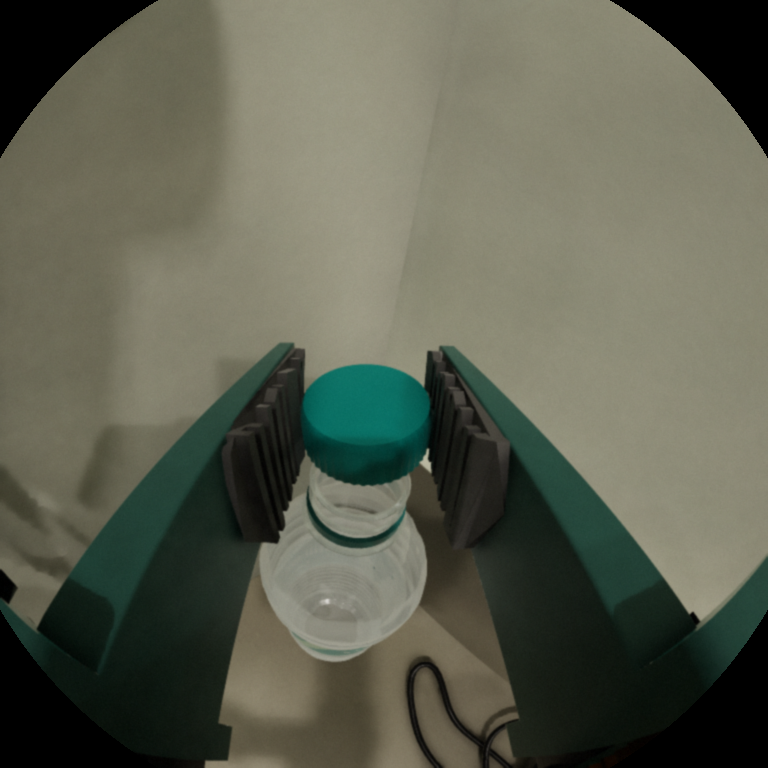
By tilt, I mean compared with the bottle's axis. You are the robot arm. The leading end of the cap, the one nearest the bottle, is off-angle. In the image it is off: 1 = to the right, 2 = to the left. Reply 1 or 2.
1

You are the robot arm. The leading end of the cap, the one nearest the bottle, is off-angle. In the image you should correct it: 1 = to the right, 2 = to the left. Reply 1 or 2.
2

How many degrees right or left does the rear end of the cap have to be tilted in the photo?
7° right.

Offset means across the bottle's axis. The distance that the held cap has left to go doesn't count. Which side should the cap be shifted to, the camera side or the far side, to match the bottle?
The camera side, 5 mm.

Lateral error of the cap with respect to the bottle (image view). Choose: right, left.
Left

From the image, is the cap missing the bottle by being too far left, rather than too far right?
Yes

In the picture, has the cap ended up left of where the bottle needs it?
Yes
